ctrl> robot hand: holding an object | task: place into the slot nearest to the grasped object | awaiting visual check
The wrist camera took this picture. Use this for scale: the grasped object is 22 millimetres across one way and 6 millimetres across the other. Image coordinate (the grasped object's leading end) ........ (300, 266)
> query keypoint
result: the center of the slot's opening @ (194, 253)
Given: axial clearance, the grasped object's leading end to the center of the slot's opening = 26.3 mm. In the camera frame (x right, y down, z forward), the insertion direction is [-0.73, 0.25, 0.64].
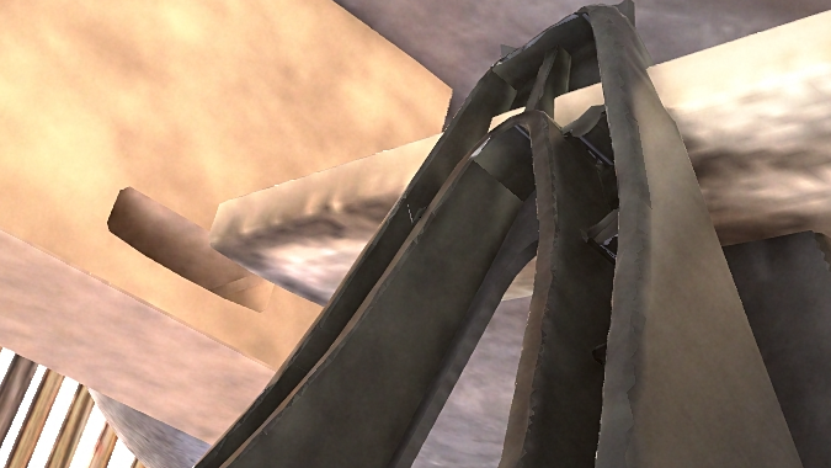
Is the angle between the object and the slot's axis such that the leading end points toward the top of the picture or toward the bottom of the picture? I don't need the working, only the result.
up

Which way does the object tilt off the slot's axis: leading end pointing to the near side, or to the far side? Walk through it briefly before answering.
If it were straight, the object would be seen about 38° from end-on
It's seen about 34° from end-on
Its tail end leans 38 - 34 = 4° to the near side, so its leading end points to the far side
Answer: far side

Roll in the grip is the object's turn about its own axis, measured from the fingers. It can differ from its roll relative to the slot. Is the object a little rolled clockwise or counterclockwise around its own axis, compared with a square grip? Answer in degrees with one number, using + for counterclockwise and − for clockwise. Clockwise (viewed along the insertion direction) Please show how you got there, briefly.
Across its leading end, its midline runs from (291, 292) to (308, 240)
Square in the fingers, that would run from (288, 291) to (311, 242)
So it's rolled about 8° counterclockwise
Answer: 8

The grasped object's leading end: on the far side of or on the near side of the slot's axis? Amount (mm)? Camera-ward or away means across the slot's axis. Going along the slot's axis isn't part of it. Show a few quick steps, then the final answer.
Leading end at (300, 266), slot at (194, 253)
Gap along the axis ≈ 26.3 mm
Pushed straight in, it lands at (165, 312)
Its miss has a component of 47.8 px to the near side
Scale that way ≈ 7.4 px/mm
Offset = 47.8 / 7.4 = 6.5 mm
Answer: near side, 6.5 mm

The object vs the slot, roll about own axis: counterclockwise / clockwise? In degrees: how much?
counterclockwise, 3 degrees

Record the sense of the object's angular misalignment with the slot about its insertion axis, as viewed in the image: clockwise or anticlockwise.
anticlockwise
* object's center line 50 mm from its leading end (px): (638, 185)
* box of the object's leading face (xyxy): [209, 202, 384, 322]
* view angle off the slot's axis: 34 degrees
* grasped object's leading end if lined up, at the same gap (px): (328, 202)
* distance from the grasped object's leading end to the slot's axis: 8.4 mm
